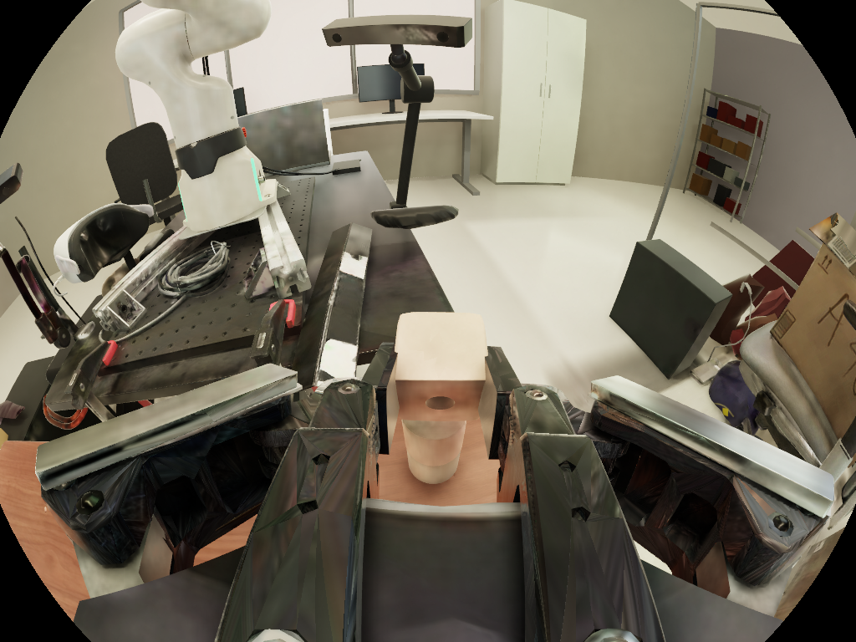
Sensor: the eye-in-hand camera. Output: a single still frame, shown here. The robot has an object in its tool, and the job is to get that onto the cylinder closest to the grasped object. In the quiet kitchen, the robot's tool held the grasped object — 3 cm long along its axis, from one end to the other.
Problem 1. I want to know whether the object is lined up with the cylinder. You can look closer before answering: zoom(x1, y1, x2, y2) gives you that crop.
zoom(320, 290, 500, 470)
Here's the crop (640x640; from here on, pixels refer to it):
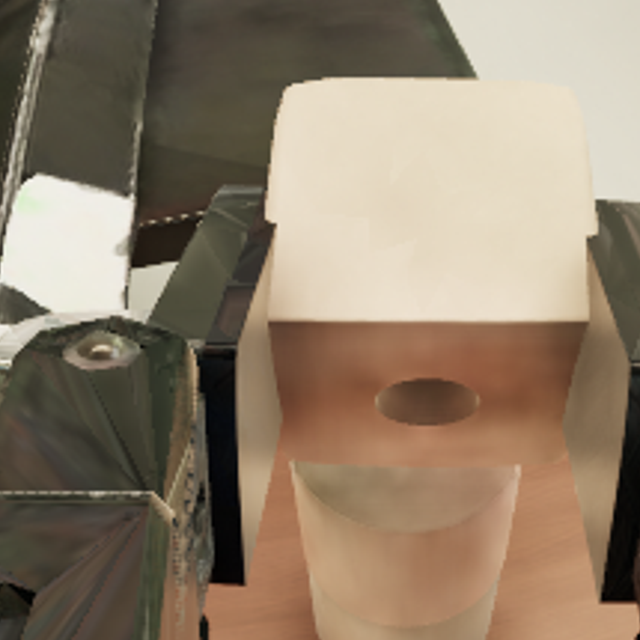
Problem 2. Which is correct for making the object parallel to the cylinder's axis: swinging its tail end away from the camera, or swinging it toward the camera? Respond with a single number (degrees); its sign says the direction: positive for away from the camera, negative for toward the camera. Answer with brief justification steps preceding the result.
Leading end at (424, 354)
20 mm back along its center line: (429, 252)
If it were straight, that would be at (427, 231)
The difference has a component of 19.5 px toward the camera
At about 7.56 px/mm, that's 19.5 / 7.56 = 2.6 mm
Its tail end leans asin(2.6 / 20) = 7° that way, so its leading end points away from the camera
So: 7
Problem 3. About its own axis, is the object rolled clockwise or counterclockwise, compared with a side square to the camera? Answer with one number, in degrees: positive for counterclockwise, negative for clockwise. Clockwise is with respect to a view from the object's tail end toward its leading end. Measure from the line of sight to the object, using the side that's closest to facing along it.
2
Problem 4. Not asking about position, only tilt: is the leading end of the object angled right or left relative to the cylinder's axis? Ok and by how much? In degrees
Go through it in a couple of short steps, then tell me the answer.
Leading end at (424, 354)
20 mm back along its center line: (429, 252)
If it were straight, that would be at (427, 231)
The difference has a component of 1.7 px right
At about 10.29 px/mm, that's 1.7 / 10.29 = 0.2 mm
Its tail end leans asin(0.2 / 20) = 1° that way, so its leading end points left
So: 1° left
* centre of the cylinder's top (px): (406, 426)
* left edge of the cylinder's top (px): (284, 423)
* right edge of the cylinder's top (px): (527, 427)
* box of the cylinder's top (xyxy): [285, 333, 526, 533]
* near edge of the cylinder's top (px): (403, 533)
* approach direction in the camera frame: [0.01, 0.76, 0.65]
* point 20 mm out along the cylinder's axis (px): (406, 324)
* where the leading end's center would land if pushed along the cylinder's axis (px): (423, 425)
